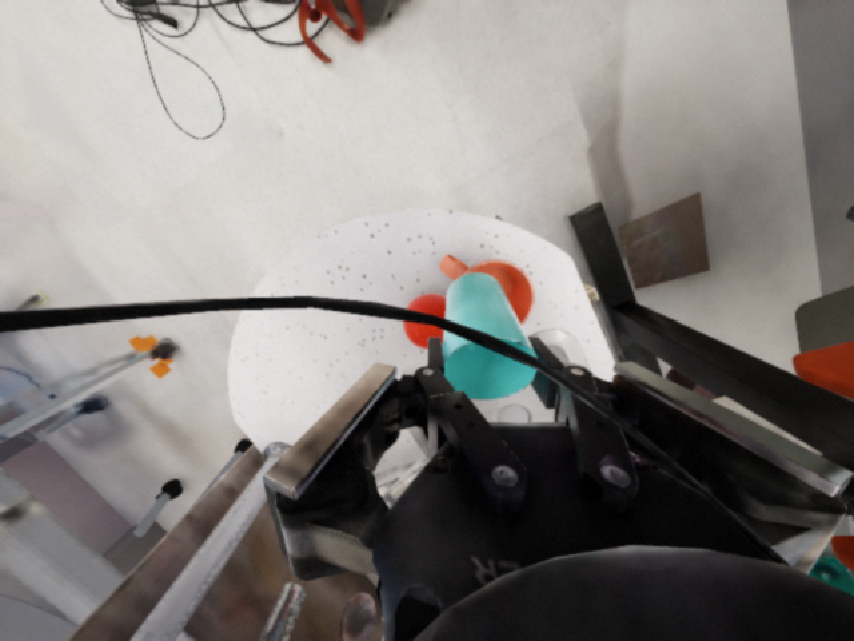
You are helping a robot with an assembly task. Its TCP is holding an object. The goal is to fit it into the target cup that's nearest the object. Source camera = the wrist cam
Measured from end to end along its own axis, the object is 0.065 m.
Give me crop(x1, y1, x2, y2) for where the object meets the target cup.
crop(330, 230, 550, 450)
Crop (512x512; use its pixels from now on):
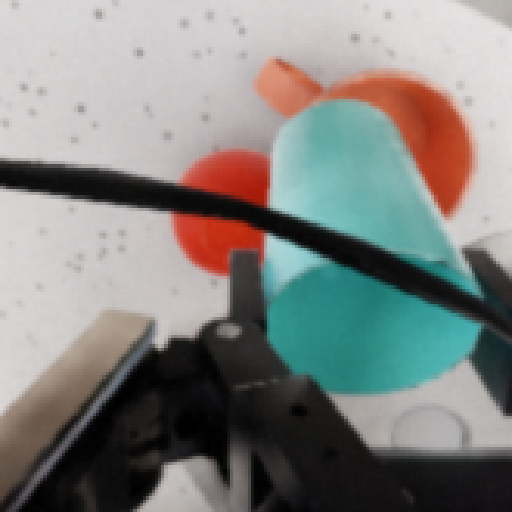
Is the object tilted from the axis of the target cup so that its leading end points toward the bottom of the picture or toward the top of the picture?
Up
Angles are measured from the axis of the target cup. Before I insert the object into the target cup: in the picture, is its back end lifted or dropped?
Dropped
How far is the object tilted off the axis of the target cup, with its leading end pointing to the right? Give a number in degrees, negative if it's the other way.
-4.8
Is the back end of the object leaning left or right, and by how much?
Right, 4.8°
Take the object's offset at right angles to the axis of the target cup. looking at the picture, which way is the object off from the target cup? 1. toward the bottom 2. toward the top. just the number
2
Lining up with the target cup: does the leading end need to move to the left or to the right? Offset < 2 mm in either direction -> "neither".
Right
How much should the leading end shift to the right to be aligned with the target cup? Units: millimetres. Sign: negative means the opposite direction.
14.7
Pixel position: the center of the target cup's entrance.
(381, 164)
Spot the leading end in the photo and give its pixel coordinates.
(336, 152)
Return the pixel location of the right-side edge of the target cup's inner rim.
(471, 167)
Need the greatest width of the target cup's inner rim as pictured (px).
179 px
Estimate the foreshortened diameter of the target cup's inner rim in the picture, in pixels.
165 px
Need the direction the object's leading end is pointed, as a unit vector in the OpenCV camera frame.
[0.02, -0.65, 0.76]
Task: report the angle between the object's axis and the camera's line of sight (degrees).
36.8 deg
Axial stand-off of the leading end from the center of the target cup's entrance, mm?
Hard to tell from this far: about 0 to 21 mm. A closer look would help.
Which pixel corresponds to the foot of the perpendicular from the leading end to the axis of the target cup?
(386, 178)
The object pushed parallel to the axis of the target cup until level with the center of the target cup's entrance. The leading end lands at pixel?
(334, 141)
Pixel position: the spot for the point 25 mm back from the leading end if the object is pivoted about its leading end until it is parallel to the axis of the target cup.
(341, 177)
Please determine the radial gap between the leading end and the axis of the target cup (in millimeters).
16.3 mm
